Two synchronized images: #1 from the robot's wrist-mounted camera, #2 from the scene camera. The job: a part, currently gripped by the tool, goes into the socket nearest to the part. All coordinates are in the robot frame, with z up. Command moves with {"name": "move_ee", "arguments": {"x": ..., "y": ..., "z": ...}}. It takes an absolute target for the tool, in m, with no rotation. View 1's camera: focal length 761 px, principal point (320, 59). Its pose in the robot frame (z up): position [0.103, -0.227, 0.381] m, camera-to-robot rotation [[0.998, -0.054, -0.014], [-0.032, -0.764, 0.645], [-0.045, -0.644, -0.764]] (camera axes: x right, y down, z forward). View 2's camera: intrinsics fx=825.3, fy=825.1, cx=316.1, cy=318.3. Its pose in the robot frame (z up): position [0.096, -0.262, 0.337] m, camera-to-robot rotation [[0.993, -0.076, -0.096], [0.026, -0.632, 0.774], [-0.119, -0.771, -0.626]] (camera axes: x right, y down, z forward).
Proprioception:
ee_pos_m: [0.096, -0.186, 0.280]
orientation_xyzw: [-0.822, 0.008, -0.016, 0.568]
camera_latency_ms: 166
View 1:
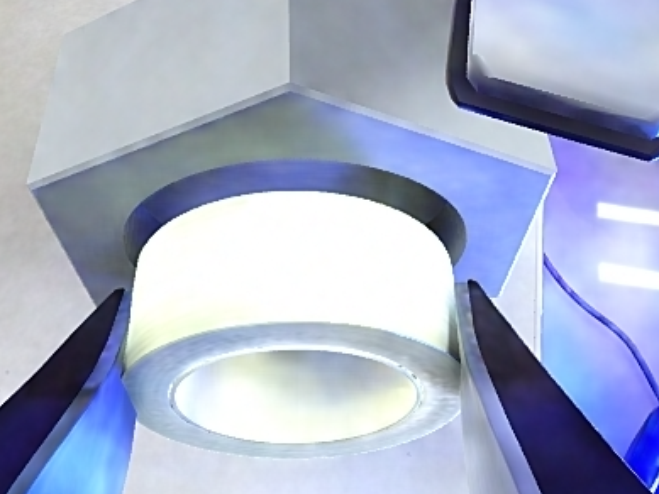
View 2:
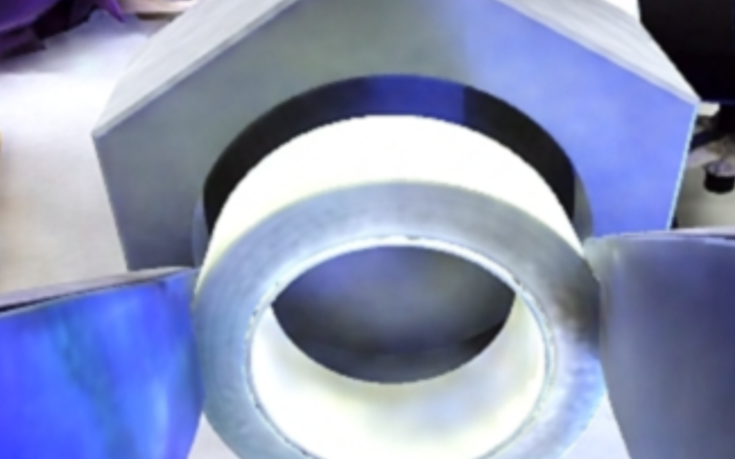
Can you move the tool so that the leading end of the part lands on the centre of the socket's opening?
{"name": "move_ee", "arguments": {"x": 0.096, "y": -0.182, "z": 0.281}}
